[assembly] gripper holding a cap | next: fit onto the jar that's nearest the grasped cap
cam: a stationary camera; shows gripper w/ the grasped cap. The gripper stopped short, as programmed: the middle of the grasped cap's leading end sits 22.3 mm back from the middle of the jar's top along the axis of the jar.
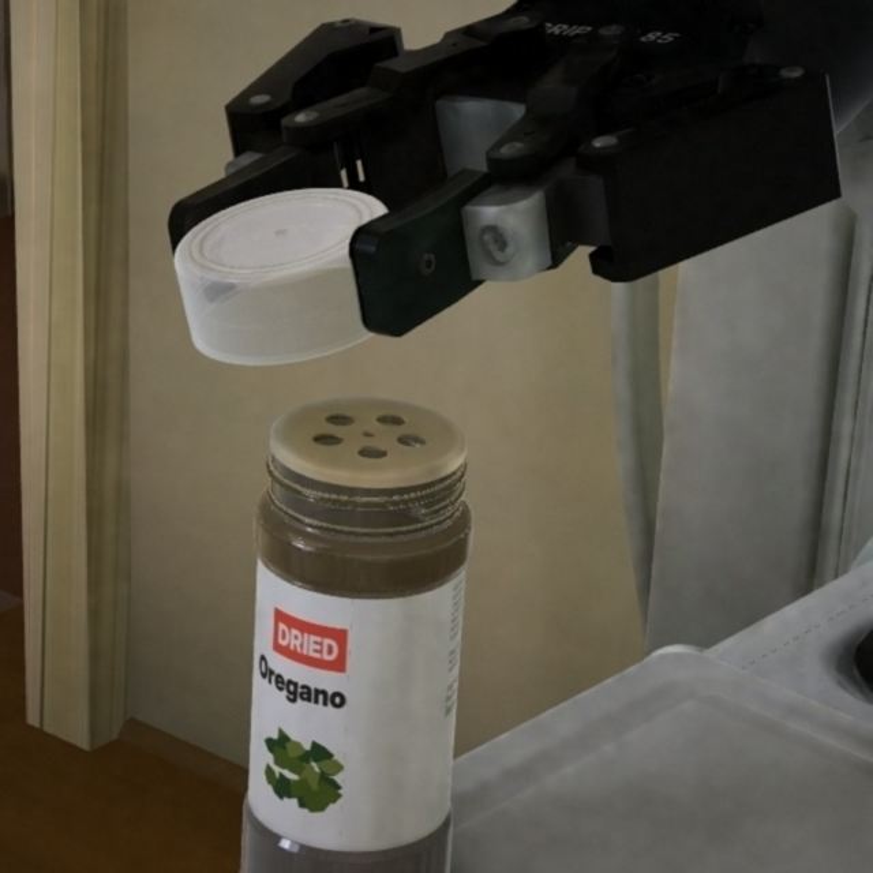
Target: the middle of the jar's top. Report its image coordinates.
(368, 433)
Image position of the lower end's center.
(299, 314)
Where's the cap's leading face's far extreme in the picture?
(301, 270)
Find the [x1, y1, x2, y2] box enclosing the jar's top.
[271, 394, 466, 474]
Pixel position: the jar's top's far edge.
(369, 393)
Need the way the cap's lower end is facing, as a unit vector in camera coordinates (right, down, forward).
[0.18, 0.88, 0.45]
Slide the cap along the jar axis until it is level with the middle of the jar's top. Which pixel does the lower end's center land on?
(295, 416)
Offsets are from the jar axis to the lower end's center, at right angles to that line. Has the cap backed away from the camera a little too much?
Yes
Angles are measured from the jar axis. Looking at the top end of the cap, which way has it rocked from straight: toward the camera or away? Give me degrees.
Toward the camera, 3°
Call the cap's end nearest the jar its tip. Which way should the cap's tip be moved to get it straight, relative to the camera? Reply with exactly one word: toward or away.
toward
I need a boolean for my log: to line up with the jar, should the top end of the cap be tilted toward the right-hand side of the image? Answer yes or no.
yes
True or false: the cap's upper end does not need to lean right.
false
